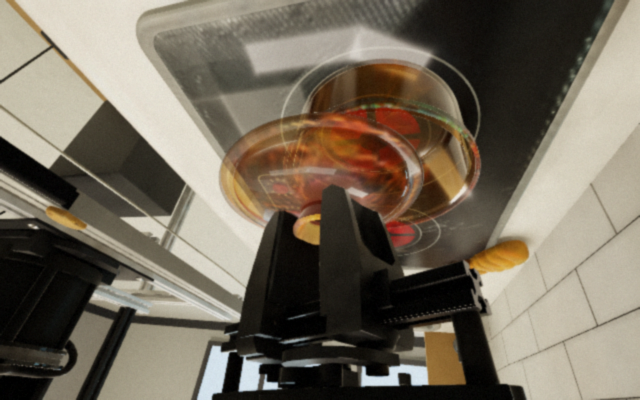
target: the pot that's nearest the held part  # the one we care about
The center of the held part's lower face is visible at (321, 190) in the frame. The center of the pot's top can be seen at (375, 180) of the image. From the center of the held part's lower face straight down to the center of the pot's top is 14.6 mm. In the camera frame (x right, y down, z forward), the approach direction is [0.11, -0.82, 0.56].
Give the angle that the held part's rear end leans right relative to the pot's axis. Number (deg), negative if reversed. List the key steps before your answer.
Leading end at (321, 190)
10 mm back along its center line: (321, 210)
If it were straight, that would be at (318, 209)
The difference has a component of 3.1 px right
At about 2.45 px/mm, that's 3.1 / 2.45 = 1.3 mm
Its rear end leans asin(1.3 / 10) = 7° that way, so its leading end points left
Answer: 7
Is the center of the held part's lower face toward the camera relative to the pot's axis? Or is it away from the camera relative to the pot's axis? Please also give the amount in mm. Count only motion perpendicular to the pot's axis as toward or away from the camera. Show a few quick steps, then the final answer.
Leading end at (321, 190), pot at (375, 180)
Gap along the axis ≈ 14.6 mm
Pushed straight on, it lands at (324, 164)
Its miss has a component of 12.6 px toward the camera
Scale that way ≈ 1.39 px/mm
Offset = 12.6 / 1.39 = 9.1 mm
Answer: toward, 9.1 mm
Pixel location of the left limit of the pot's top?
(286, 174)
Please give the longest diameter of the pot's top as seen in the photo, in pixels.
189 px
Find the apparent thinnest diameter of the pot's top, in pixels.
119 px
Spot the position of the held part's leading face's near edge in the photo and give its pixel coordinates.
(316, 111)
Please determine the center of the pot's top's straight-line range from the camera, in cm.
14.1 cm
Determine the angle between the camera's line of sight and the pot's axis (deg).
51°
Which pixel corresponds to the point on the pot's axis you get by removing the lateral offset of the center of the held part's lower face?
(375, 206)
